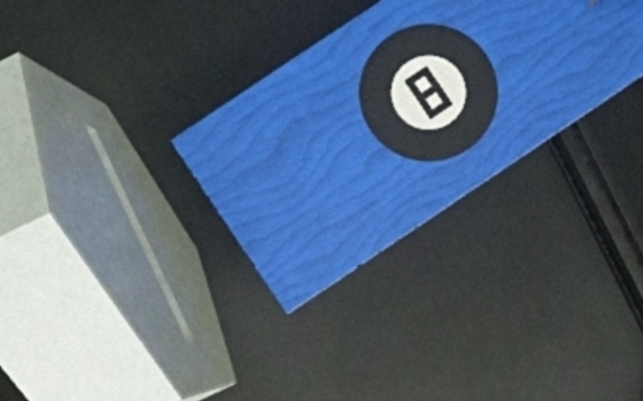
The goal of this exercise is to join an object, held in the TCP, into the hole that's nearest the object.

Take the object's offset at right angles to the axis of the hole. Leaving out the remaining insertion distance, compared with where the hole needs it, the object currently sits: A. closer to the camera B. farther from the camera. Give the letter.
B

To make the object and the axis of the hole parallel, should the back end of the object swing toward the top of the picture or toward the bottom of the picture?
Down

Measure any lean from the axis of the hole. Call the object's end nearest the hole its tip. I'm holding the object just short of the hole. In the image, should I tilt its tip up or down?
Up

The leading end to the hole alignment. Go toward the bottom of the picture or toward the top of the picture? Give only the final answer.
Up

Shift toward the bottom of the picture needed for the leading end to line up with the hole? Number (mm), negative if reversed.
-12.0

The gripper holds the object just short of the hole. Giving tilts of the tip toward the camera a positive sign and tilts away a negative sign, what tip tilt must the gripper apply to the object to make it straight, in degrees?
-4°
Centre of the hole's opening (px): (140, 234)
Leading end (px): (229, 227)
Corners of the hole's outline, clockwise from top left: (84, 124), (95, 129), (195, 342), (187, 343)
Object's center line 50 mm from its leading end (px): (332, 158)
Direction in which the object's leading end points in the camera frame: [-0.83, 0.56, -0.03]
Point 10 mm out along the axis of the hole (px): (165, 223)
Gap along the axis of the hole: 25.3 mm
